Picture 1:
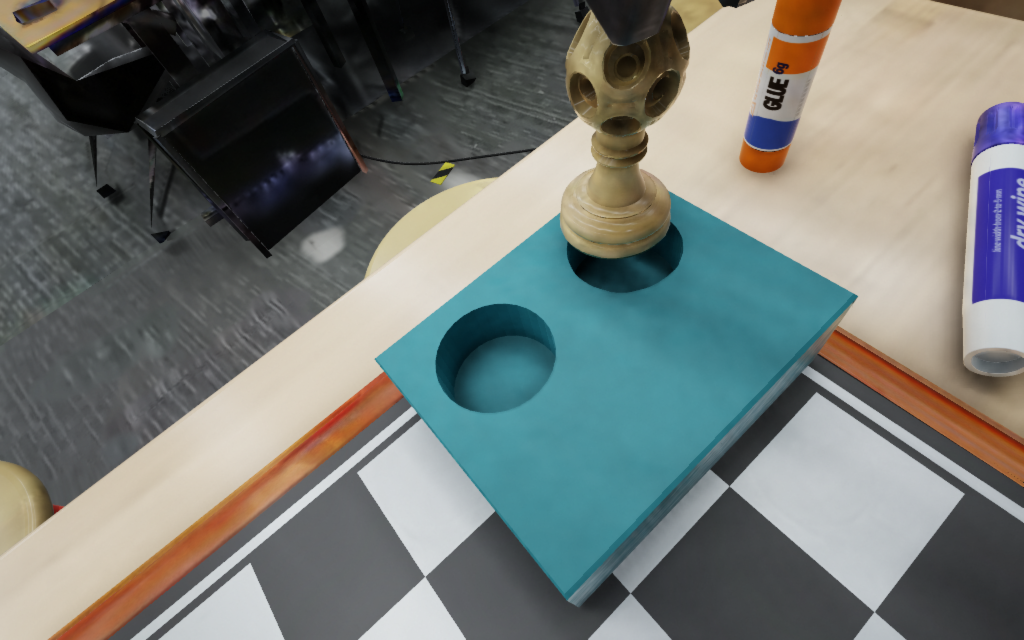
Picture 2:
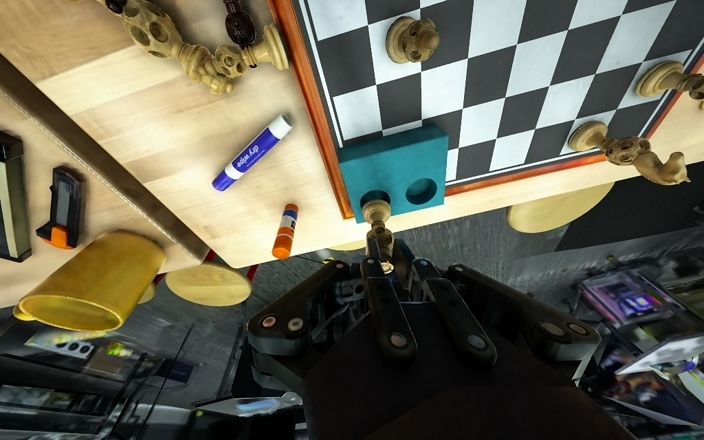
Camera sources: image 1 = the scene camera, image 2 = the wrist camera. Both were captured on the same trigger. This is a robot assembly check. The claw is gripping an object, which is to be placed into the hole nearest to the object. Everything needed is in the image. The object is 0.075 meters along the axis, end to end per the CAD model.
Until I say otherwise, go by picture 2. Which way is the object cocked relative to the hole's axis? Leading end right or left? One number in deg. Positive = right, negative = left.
4
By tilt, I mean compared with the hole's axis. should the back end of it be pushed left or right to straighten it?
right
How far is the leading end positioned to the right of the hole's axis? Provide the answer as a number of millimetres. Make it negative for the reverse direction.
-0.9
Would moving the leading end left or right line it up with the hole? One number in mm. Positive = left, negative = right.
-0.9
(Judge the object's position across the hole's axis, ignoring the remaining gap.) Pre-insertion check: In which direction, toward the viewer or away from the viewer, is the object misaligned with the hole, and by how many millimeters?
Away from the viewer, 4.3 mm
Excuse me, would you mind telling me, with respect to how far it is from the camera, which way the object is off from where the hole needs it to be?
Too far from the camera
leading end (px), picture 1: [613, 221]
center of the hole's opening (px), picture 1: [623, 246]
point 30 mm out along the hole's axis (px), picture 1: [623, 164]
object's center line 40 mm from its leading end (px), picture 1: [621, 86]
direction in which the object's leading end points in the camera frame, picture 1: [0.12, 0.57, 0.81]
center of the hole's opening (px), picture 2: [375, 202]
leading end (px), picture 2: [375, 210]
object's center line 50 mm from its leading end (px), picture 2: [380, 245]
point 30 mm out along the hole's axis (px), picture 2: [379, 221]
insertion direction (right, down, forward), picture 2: [-0.07, -0.65, 0.76]
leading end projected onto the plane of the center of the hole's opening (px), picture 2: [374, 206]
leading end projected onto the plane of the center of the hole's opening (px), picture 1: [613, 237]
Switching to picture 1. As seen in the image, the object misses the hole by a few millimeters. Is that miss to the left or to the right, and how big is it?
To the left, 2.7 mm
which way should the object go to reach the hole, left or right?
right
